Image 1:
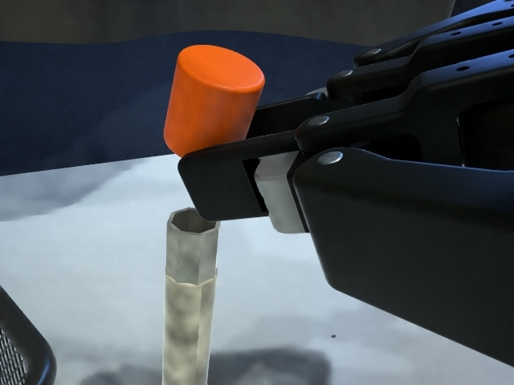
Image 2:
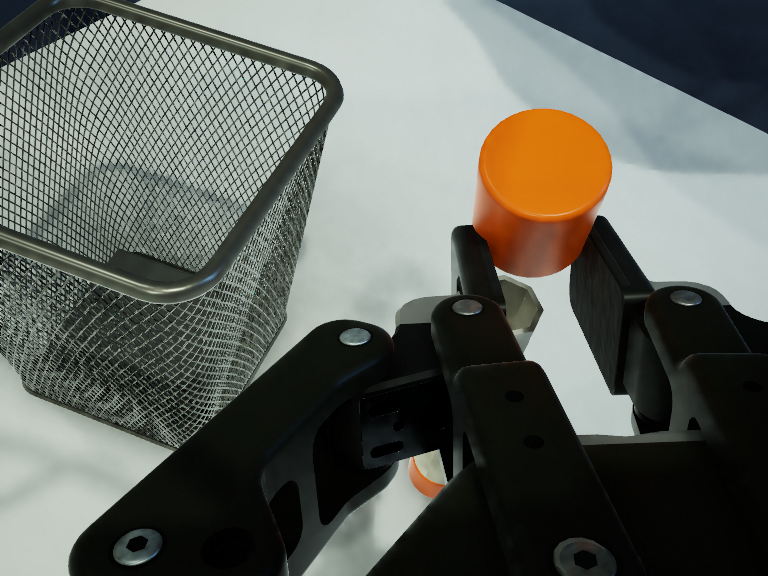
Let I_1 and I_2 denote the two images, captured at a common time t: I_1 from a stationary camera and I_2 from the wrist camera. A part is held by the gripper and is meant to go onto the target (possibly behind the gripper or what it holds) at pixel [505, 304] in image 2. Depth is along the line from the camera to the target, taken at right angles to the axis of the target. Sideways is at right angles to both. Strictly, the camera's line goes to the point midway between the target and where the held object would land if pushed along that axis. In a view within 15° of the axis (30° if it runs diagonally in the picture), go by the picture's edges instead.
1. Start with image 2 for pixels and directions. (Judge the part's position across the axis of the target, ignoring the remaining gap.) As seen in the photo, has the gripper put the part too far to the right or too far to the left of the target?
It has put it too far to the left.
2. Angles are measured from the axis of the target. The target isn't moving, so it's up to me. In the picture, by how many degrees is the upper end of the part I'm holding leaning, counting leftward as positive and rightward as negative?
3°
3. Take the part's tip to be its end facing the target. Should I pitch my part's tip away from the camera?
No.
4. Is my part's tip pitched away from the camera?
Yes.
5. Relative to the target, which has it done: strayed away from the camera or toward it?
toward
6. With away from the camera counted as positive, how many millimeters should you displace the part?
3.4 mm
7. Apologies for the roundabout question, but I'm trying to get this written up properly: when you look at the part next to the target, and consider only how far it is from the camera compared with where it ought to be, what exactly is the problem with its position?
It's too close to the camera
